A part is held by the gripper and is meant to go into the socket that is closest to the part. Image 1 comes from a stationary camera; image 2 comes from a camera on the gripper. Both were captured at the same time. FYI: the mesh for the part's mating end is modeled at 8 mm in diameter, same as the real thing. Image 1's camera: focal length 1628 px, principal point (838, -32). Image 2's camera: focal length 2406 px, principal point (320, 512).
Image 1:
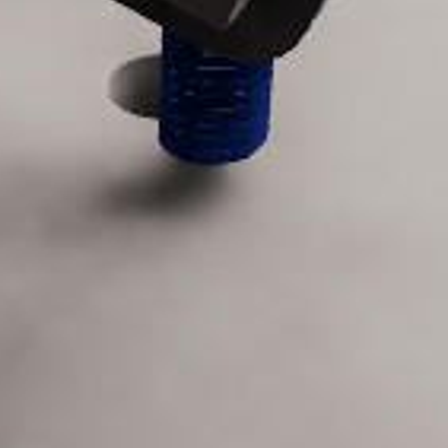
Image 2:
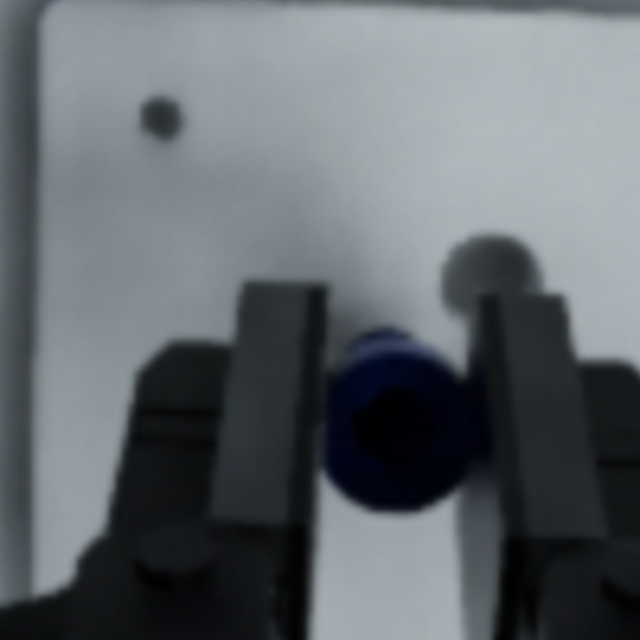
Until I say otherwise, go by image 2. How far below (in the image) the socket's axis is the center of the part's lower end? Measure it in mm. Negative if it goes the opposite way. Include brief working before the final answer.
Leading end at (385, 374), socket at (490, 285)
Gap along the axis ≈ 3.3 mm
Pushed straight in, it lands at (384, 367)
Its miss has a component of 81.7 px toward the bottom of the picture
Scale that way ≈ 11.33 px/mm
Offset = 81.7 / 11.33 = 7.2 mm
Final answer: 7.2

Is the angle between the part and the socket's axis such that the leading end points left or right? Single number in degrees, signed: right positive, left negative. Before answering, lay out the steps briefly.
Leading end at (385, 374)
20 mm back along its center line: (393, 415)
If it were straight, that would be at (396, 420)
The difference has a component of 3.0 px left
At about 12.78 px/mm, that's 3.0 / 12.78 = 0.2 mm
Its tail end leans asin(0.2 / 20) = 1° that way, so its leading end points right
Final answer: 1

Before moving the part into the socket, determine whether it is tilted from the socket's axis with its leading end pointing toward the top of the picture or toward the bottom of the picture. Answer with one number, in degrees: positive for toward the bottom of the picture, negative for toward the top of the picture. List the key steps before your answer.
Leading end at (385, 374)
20 mm back along its center line: (393, 415)
If it were straight, that would be at (396, 420)
The difference has a component of 5.9 px toward the top of the picture
At about 12.53 px/mm, that's 5.9 / 12.53 = 0.5 mm
Its tail end leans asin(0.5 / 20) = 1° that way, so its leading end points toward the bottom of the picture
Final answer: 1

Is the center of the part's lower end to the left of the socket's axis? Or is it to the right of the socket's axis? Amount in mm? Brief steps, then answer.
Leading end at (385, 374), socket at (490, 285)
Gap along the axis ≈ 3.3 mm
Pushed straight in, it lands at (384, 367)
Its miss has a component of 105.0 px left
Scale that way ≈ 11.44 px/mm
Offset = 105.0 / 11.44 = 9.2 mm
Final answer: 9.2 mm left
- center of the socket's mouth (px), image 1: (165, 85)
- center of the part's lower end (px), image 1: (213, 137)
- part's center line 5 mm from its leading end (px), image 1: (216, 85)
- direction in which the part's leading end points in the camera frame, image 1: [-0.23, 0.84, 0.49]
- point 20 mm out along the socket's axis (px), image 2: (511, 322)
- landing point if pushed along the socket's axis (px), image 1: (211, 170)
